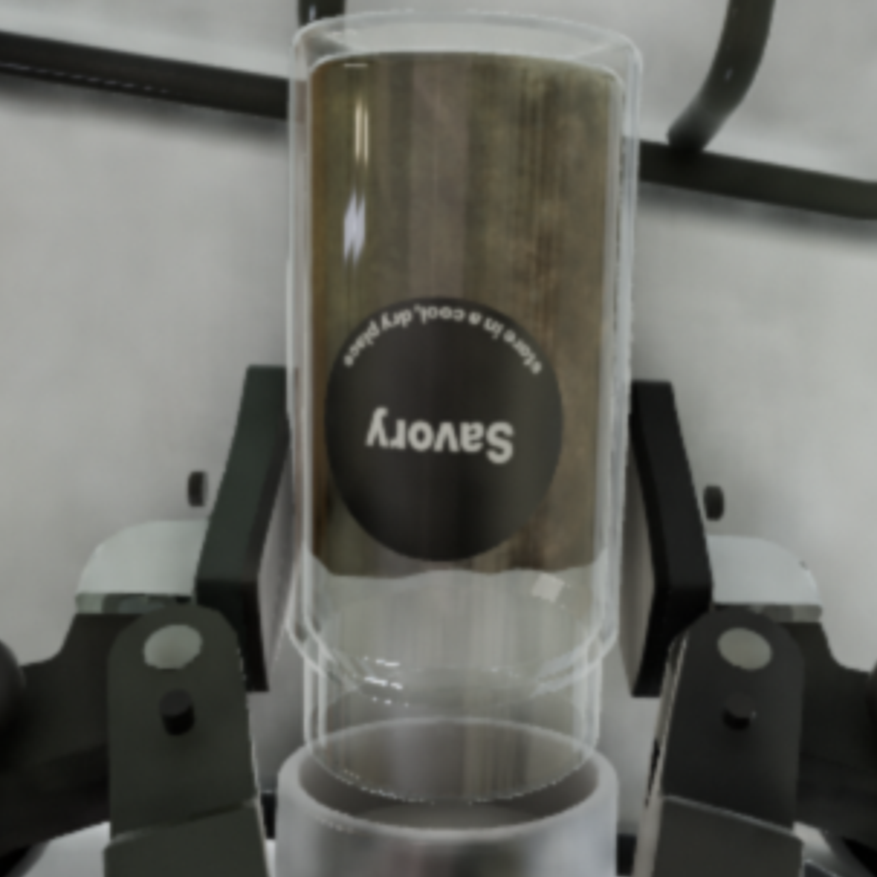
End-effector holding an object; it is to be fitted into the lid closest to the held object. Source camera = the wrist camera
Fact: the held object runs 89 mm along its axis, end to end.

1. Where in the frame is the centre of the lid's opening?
(449, 766)
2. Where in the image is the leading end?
(452, 725)
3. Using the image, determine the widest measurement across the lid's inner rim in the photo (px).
298
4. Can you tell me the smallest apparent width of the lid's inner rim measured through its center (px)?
106
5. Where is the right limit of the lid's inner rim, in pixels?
(598, 768)
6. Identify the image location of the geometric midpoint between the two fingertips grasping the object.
(457, 411)
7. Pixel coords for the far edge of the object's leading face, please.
(454, 664)
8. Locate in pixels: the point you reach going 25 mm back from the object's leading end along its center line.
(456, 543)
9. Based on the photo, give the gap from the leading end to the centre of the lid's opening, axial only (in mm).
6
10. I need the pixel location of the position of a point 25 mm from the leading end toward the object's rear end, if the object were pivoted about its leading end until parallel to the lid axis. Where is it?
(459, 536)
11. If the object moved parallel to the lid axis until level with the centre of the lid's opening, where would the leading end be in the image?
(451, 767)
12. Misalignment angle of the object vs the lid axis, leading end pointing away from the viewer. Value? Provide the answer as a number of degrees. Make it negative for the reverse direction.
9.0
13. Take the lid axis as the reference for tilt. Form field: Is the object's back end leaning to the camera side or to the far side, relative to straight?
The back end leans 9.0° to the camera side.
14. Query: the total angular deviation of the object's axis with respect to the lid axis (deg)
9.0
